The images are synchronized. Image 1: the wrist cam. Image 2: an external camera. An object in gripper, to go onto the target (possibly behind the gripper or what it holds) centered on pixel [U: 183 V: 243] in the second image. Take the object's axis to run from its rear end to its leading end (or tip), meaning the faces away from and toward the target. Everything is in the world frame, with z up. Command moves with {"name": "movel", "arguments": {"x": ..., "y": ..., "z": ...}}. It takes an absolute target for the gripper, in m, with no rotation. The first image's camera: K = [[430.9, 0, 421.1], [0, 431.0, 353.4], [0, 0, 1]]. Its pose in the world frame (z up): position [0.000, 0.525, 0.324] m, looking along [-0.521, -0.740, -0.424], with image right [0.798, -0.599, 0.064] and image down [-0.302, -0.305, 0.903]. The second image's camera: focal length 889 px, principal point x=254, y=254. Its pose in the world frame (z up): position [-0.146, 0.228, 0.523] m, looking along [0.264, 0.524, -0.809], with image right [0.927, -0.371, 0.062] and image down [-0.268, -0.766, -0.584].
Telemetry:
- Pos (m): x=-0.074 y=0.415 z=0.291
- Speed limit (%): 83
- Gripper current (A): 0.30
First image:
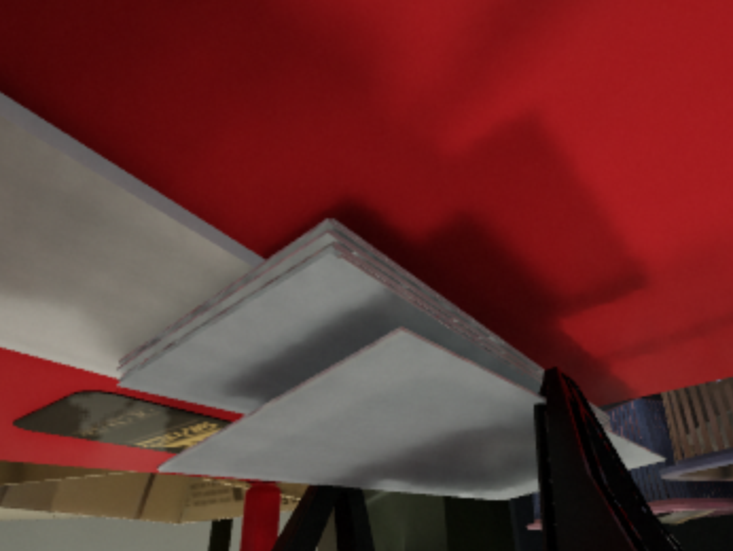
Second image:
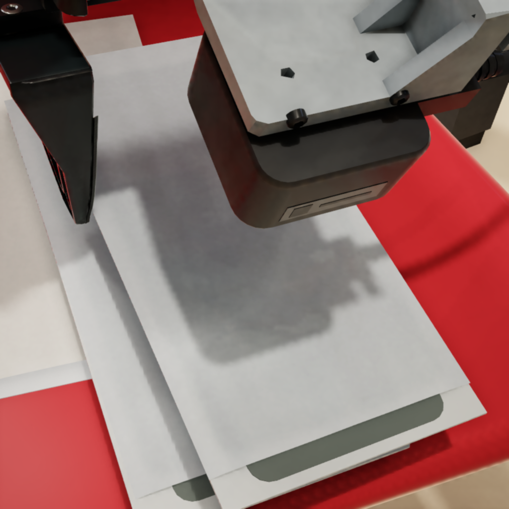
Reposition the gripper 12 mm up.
{"name": "movel", "arguments": {"x": -0.074, "y": 0.415, "z": 0.303}}
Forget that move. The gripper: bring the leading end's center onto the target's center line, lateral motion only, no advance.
{"name": "movel", "arguments": {"x": -0.088, "y": 0.425, "z": 0.291}}
